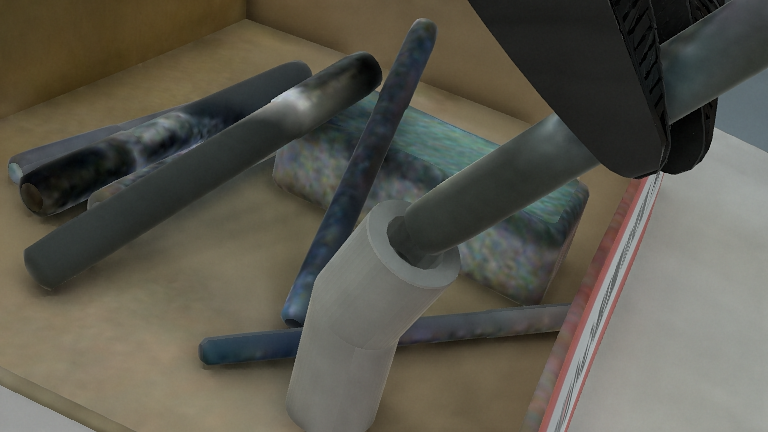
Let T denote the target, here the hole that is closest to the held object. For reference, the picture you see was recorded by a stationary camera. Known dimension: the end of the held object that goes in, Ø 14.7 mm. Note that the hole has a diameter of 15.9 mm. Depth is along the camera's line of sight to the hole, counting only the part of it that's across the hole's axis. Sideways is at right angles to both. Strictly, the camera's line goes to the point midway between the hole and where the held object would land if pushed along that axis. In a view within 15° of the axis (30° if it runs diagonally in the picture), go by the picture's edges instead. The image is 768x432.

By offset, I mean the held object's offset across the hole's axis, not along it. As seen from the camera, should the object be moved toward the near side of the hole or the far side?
near
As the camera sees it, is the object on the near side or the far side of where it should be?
the far side
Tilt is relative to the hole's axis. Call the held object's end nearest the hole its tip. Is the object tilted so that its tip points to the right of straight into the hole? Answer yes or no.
no
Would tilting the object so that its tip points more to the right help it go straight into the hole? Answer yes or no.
yes
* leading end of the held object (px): [419, 232]
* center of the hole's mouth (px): [415, 242]
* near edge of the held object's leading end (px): [409, 245]
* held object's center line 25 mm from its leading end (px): [499, 184]
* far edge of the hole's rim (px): [429, 226]
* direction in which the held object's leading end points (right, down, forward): [-0.70, 0.44, 0.56]
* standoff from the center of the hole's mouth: 2 mm
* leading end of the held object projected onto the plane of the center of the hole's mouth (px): [416, 236]
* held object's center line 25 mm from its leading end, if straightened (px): [478, 166]
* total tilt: 15°
